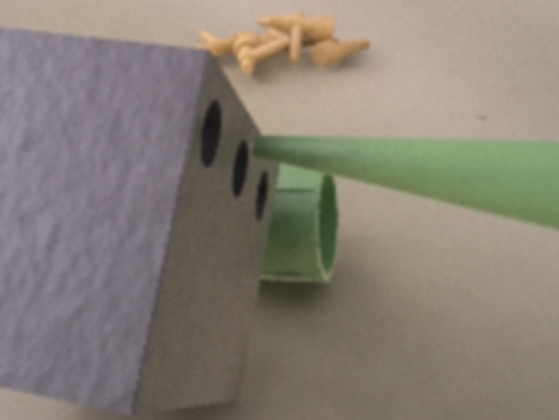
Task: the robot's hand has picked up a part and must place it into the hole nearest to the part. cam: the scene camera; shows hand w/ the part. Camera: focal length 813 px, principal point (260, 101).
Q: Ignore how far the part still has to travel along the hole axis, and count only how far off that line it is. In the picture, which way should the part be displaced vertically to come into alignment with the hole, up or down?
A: Down

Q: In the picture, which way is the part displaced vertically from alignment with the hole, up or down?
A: Up

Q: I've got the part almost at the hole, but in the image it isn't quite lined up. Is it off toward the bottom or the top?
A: top
